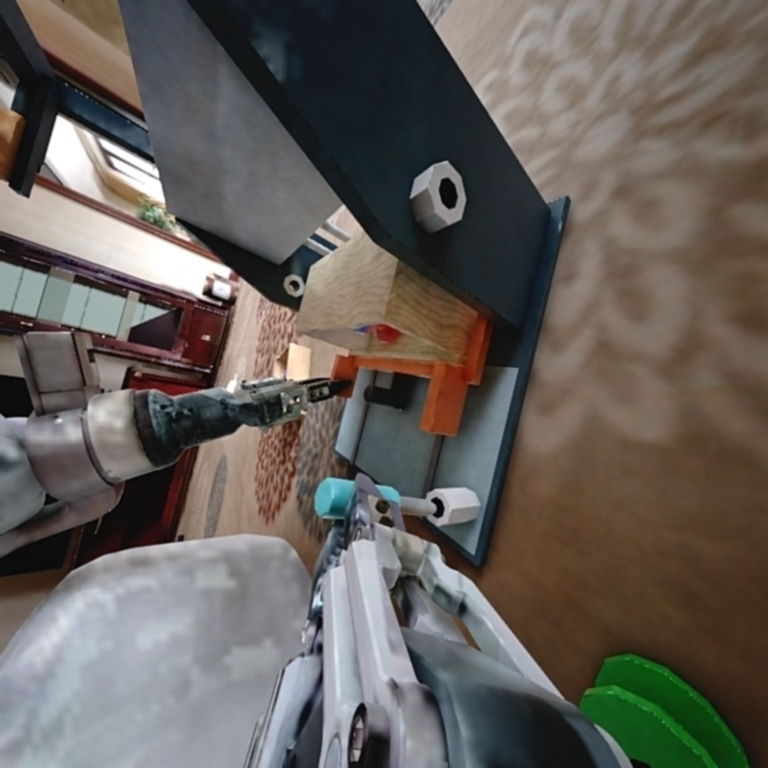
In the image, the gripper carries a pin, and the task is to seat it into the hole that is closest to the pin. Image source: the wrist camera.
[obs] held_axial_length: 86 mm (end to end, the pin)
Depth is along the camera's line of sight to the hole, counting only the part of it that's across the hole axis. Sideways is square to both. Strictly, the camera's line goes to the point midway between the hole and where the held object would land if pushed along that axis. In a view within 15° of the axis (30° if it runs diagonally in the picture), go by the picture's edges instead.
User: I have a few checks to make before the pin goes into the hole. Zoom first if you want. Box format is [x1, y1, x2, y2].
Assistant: [380, 460, 480, 560]
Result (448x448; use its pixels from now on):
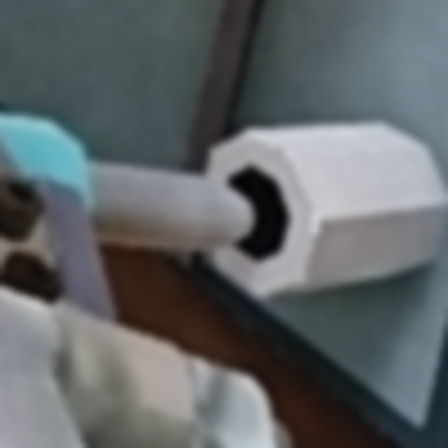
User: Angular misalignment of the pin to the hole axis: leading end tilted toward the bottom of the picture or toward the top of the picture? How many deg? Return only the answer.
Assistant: Down, 7°
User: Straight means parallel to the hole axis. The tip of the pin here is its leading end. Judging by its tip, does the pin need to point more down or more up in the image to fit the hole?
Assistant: up
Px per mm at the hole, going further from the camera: 4.9
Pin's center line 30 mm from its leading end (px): [102, 202]
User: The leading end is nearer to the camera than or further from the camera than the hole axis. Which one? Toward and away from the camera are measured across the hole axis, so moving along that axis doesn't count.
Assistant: Nearer
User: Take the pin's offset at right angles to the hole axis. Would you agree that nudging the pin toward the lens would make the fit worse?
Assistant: Yes
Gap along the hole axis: 5 mm
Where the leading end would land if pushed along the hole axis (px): [263, 214]
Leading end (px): [240, 217]
